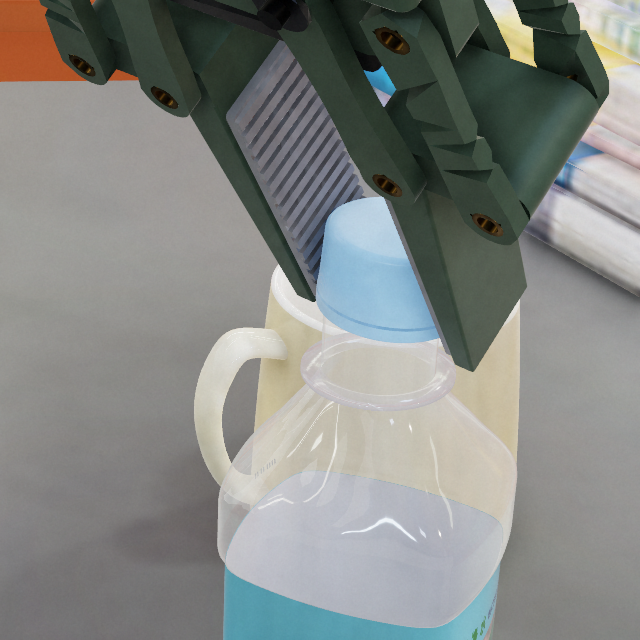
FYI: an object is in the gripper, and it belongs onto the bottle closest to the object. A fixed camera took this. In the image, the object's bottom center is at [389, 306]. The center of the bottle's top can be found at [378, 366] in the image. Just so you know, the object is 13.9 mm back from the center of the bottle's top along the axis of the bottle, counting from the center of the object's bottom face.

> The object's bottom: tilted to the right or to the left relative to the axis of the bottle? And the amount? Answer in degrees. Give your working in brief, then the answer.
Bottom at [389, 306]
10 mm back along its center line: [394, 264]
If it were straight, that would be at [391, 263]
The difference has a component of 3.0 px to the right
At about 4.77 px/mm, that's 3.0 / 4.77 = 0.6 mm
Its back end leans asin(0.6 / 10) = 3° that way, so its bottom points to the left
Answer: 3° left

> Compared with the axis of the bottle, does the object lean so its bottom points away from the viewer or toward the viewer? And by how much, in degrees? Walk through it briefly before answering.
If it were straight, the object would be seen about 63° from end-on
It's seen about 61° from end-on
Its back end leans 63 - 61 = 2° toward the viewer, so its bottom points away from the viewer
Answer: 2° away

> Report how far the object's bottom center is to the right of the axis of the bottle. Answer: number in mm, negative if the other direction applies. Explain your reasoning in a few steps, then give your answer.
Bottom at [389, 306], bottle at [378, 366]
Gap along the axis ≈ 13.9 mm
Pushed straight on, it lands at [385, 363]
Its miss has a component of 6.4 px to the right
Scale that way ≈ 4.64 px/mm
Offset = 6.4 / 4.64 = 1.4 mm
Answer: 1.4

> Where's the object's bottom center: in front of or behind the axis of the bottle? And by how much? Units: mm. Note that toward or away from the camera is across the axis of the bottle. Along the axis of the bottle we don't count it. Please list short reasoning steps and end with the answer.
Bottom at [389, 306], bottle at [378, 366]
Gap along the axis ≈ 13.9 mm
Pushed straight on, it lands at [385, 363]
Its miss has a component of 3.0 px away from the viewer
Scale that way ≈ 2.23 px/mm
Offset = 3.0 / 2.23 = 1.3 mm
Answer: 1.3 mm behind

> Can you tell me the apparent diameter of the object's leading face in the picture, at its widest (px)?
148

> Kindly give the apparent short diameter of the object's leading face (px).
71

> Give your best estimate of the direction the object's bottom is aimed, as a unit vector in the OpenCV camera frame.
[-0.10, 0.86, 0.49]

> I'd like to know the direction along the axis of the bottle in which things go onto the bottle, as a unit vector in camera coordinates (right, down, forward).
[-0.04, 0.89, 0.46]

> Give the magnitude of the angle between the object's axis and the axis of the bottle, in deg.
4
